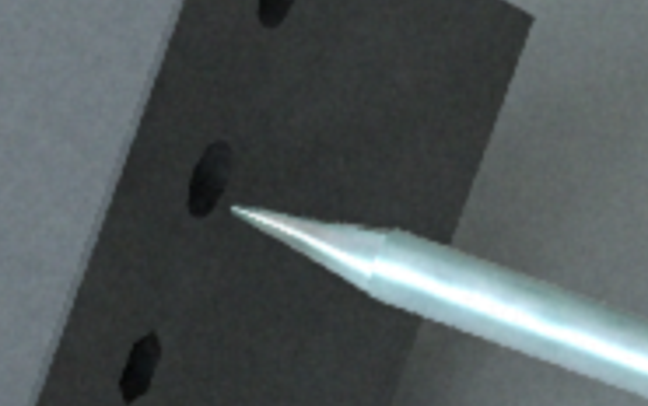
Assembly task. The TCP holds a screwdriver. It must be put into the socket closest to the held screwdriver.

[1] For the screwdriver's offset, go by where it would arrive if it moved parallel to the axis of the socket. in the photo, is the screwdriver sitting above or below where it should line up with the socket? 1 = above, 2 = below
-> 2
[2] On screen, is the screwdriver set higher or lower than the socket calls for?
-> lower
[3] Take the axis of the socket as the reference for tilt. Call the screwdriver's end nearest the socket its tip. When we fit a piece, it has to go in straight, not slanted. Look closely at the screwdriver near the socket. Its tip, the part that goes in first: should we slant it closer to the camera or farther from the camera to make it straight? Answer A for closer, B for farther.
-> B
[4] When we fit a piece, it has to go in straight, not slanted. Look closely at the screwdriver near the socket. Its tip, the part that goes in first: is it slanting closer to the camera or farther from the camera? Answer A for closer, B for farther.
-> A
